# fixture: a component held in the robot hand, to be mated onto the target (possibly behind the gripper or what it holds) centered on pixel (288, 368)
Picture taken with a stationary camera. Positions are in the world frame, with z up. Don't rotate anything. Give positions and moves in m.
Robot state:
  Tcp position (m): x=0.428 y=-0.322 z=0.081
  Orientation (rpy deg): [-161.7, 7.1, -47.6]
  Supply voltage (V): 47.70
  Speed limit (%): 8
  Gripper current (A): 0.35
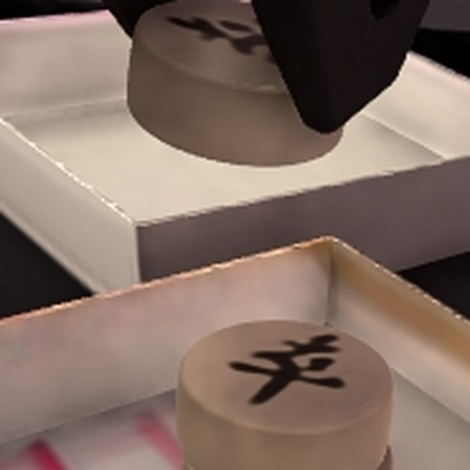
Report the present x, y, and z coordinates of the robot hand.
x=0.428 y=-0.322 z=0.081
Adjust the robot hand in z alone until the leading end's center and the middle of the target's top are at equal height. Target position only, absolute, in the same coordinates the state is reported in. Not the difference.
x=0.428 y=-0.322 z=0.054
